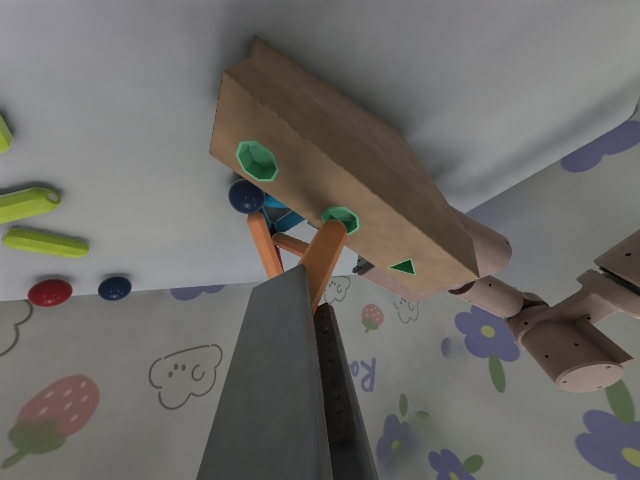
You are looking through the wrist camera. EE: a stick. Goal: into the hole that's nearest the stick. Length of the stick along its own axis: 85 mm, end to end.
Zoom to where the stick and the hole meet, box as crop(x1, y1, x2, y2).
crop(290, 200, 420, 330)
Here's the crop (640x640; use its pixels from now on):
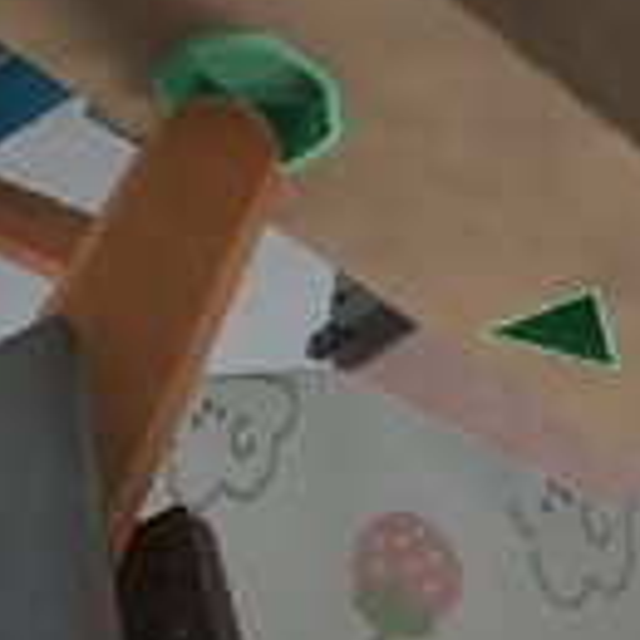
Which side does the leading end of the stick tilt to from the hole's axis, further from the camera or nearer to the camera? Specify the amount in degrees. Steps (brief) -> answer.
If it were straight, the stick would be seen about 48° from end-on
It's seen about 42° from end-on
Its back end leans 48 - 42 = 6° nearer to the camera, so its leading end points further from the camera
Answer: 6 degrees further
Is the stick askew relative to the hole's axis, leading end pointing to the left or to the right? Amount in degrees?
6 degrees right
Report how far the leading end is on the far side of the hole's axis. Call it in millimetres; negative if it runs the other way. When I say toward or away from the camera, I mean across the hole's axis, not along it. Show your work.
Leading end at (230, 129), hole at (246, 105)
Gap along the axis ≈ 2.7 mm
Pushed straight in, it lands at (235, 114)
Its miss has a component of 11.7 px further from the camera
Scale that way ≈ 5.17 px/mm
Offset = 11.7 / 5.17 = 2.3 mm
Answer: +2.3
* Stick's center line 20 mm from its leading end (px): (178, 229)
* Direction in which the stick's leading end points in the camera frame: [0.36, -0.64, 0.68]
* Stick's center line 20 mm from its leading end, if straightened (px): (191, 247)
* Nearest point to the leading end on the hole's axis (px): (241, 120)
